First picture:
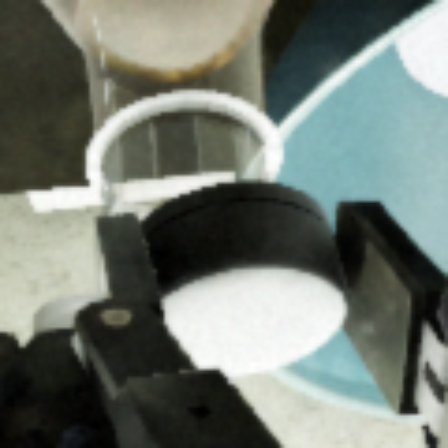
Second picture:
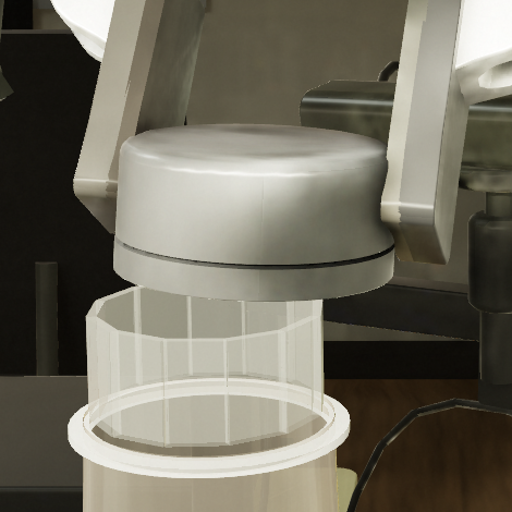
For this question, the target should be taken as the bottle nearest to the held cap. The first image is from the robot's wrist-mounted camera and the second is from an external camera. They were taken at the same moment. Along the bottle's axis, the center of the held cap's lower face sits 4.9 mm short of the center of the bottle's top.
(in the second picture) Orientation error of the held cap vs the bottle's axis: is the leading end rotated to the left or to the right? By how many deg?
4 degrees left
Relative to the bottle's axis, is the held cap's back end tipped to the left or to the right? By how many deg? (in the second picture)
4 degrees right
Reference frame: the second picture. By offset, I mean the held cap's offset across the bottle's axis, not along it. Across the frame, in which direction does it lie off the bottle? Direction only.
right
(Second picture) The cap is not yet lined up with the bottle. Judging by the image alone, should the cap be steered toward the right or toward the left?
Toward the left
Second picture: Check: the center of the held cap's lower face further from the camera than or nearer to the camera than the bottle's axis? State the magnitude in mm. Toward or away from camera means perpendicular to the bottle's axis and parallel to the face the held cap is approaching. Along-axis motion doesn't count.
1 mm nearer
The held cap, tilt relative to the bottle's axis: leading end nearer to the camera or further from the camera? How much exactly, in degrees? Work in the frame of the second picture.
1 degree nearer
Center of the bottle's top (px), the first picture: (187, 229)
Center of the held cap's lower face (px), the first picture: (225, 246)
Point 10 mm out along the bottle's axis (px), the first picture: (191, 272)
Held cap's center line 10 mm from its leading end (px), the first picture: (234, 289)
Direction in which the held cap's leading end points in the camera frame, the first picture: [-0.05, -0.79, 0.61]
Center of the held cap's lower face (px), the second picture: (253, 272)
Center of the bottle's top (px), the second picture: (205, 307)
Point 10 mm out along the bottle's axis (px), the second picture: (203, 236)
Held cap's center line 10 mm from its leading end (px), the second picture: (257, 200)
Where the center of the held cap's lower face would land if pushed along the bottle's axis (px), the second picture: (254, 307)
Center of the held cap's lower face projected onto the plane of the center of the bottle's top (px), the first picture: (223, 225)
